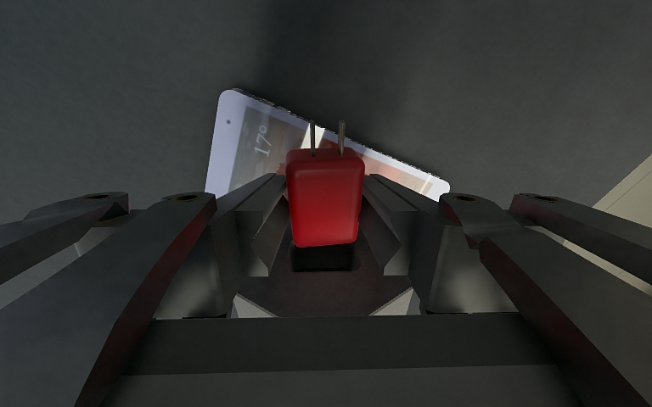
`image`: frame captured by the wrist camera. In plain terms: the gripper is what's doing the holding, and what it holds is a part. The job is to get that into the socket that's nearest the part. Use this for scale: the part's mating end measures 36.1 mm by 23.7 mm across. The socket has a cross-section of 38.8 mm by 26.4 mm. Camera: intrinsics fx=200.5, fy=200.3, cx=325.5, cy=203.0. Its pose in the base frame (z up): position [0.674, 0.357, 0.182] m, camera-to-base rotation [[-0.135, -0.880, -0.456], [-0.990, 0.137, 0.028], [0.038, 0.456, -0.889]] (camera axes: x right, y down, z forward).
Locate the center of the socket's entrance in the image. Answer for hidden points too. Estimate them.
x=322, y=253
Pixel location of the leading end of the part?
x=323, y=234
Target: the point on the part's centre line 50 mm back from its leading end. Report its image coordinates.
x=323, y=152
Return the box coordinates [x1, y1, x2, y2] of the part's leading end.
[294, 221, 355, 250]
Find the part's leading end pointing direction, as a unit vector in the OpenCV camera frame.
[0.00, 0.83, 0.56]
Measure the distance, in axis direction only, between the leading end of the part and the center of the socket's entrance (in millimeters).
3.8 mm
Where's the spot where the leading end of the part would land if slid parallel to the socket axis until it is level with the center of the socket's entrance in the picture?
x=323, y=239
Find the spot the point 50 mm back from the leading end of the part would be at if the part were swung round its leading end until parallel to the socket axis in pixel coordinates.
x=323, y=148
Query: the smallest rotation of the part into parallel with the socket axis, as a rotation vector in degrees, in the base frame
[1, 7, 0]
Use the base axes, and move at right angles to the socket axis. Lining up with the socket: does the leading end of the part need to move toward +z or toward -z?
+z
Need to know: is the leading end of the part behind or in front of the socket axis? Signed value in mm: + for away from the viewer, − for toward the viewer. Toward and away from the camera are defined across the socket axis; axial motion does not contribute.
+12.3
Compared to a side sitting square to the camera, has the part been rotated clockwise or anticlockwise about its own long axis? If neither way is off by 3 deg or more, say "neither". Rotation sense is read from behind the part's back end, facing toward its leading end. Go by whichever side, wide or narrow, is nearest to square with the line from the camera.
anticlockwise
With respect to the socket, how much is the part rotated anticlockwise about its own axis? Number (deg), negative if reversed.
+6
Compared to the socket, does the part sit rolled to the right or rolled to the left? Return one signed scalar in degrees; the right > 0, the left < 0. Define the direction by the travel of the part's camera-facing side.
+6
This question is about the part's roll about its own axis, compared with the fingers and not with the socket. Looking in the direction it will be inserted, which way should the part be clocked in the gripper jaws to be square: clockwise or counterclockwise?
Clockwise
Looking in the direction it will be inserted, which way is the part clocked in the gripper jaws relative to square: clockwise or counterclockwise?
Counterclockwise
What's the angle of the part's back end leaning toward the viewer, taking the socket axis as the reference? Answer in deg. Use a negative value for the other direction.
+7
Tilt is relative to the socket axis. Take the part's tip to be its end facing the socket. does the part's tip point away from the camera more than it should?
yes
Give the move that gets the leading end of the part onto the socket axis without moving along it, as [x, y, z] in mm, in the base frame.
[0.1, 0.7, 12.3]
